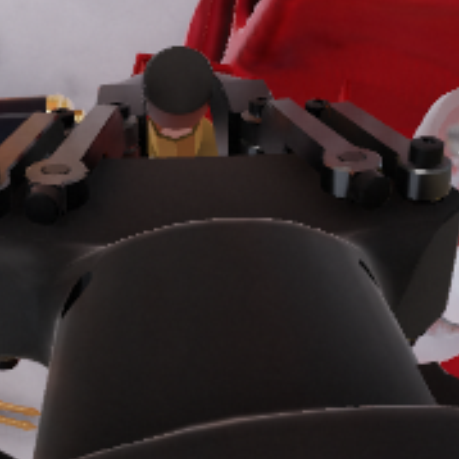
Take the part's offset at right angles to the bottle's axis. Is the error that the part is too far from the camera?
Yes

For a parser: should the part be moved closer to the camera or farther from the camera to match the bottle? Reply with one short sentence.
It should be moved closer to the camera.

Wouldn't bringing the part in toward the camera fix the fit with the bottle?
Yes

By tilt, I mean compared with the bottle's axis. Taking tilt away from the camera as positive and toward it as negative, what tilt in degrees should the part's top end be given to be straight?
+13°
